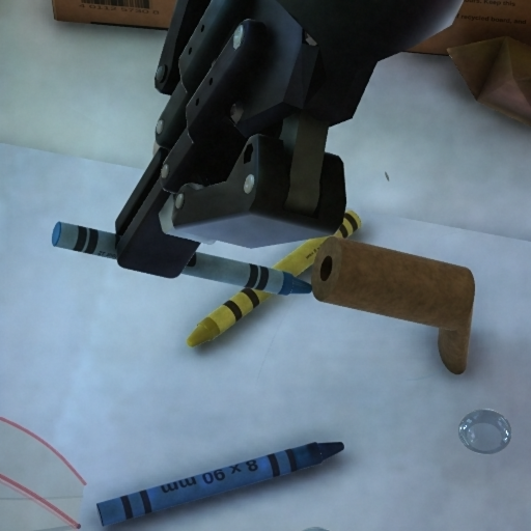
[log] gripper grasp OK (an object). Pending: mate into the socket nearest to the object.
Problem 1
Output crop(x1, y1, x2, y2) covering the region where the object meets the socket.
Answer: crop(190, 220, 340, 370)
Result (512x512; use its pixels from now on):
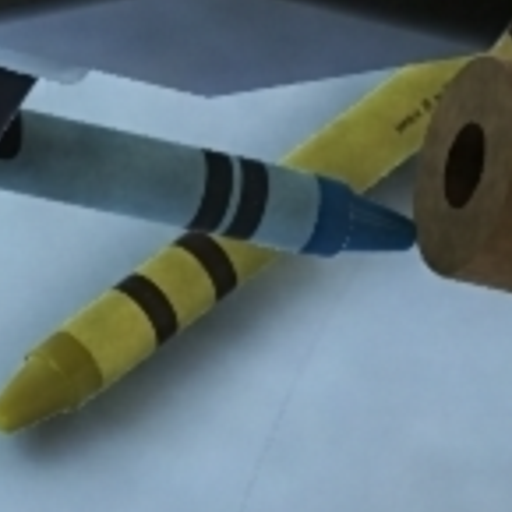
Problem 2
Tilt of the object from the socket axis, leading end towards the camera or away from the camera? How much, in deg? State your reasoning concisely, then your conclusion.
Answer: If it were straight, the object would be seen about 66° from end-on
It's seen about 65° from end-on
Its tail end leans 66 - 65 = 1° towards the camera, so its leading end points away from the camera
So: Away, 1°
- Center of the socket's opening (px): (464, 165)
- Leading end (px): (415, 236)
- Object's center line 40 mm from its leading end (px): (45, 156)
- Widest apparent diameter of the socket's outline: 89 px
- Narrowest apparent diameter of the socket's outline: 37 px
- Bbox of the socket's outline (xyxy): [443, 121, 485, 208]
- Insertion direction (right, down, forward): [0.90, 0.20, 0.39]
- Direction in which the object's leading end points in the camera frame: [0.90, 0.20, 0.40]
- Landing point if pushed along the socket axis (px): (440, 242)
